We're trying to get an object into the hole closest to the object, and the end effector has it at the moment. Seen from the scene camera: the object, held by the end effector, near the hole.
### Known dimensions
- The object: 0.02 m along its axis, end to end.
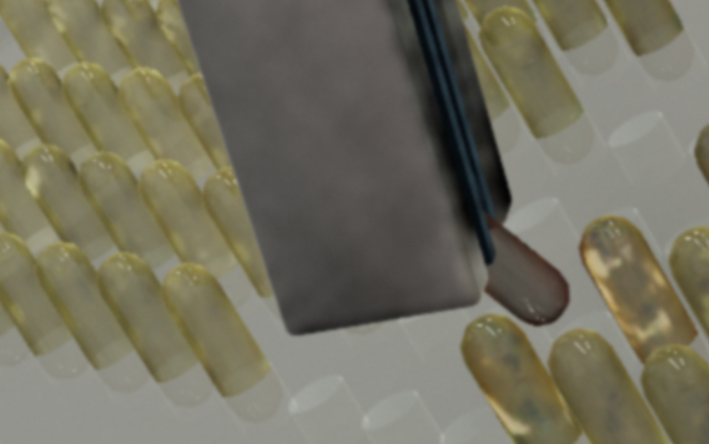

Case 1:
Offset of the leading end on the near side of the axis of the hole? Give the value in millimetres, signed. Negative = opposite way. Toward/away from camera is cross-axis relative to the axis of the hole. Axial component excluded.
2
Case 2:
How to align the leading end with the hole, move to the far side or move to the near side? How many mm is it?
Far side, 2 mm
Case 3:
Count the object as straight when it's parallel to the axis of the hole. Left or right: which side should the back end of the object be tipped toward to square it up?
Right
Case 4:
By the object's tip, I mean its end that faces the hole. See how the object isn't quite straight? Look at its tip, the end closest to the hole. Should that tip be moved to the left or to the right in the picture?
Left
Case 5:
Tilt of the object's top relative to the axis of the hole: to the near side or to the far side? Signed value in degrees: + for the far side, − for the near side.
8
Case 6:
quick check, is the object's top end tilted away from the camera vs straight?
yes
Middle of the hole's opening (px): [581, 330]
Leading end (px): [562, 314]
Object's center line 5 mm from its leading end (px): [523, 282]
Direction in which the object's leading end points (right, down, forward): [0.77, 0.60, 0.22]
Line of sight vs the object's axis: 77°
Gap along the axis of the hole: 3 mm
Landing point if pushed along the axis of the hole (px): [579, 342]
